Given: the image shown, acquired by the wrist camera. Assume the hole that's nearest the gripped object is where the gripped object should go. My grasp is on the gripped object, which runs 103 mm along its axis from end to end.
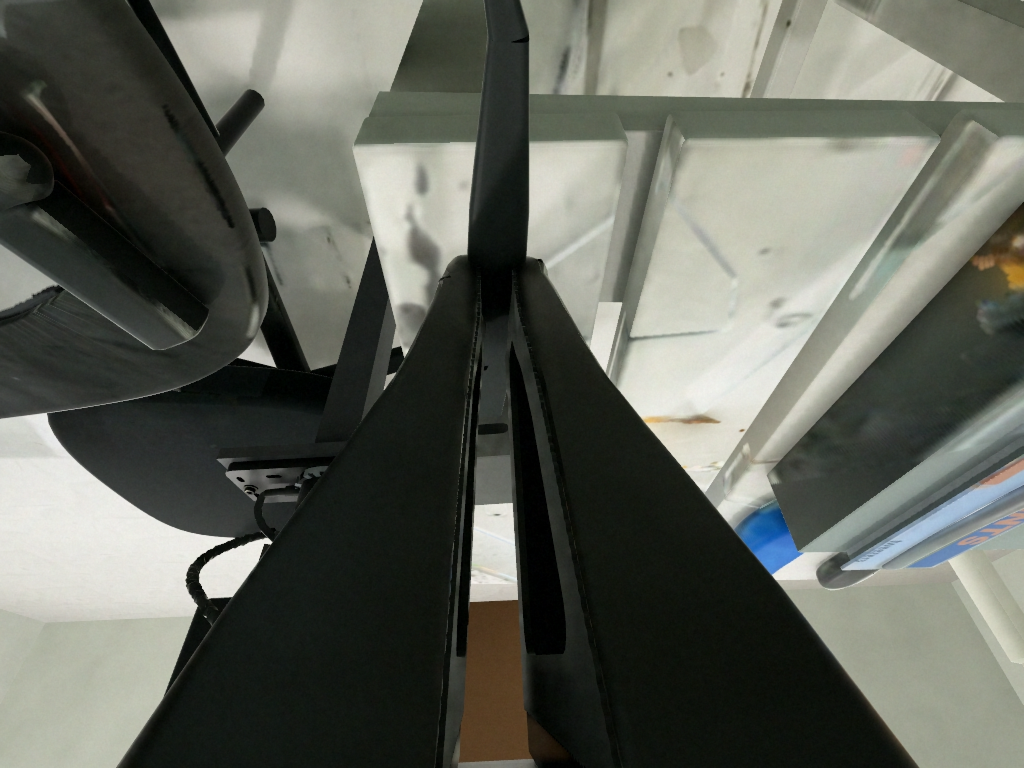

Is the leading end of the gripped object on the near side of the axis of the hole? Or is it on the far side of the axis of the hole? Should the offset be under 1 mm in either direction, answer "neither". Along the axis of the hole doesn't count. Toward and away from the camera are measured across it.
neither

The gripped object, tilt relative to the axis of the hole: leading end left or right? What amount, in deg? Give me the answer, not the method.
Left, 6 degrees

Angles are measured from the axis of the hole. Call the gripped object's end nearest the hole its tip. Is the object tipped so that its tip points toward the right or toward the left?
Its tip points toward the left.

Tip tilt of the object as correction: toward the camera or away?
As correction, the tip should be tilted 11° toward the camera.

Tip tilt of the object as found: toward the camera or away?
As found, the tip is tilted 11° away from the camera.

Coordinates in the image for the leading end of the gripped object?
x=488, y=413

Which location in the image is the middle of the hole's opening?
x=490, y=428

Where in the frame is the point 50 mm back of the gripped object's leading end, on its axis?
x=493, y=285

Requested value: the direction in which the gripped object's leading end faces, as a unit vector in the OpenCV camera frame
[-0.06, 0.51, 0.86]

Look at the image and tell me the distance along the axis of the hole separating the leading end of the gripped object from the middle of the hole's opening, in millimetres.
7.4 mm

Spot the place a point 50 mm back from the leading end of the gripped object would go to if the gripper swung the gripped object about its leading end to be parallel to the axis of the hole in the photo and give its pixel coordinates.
x=457, y=254

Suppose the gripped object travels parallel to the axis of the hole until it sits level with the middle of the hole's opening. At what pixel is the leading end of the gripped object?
x=491, y=429
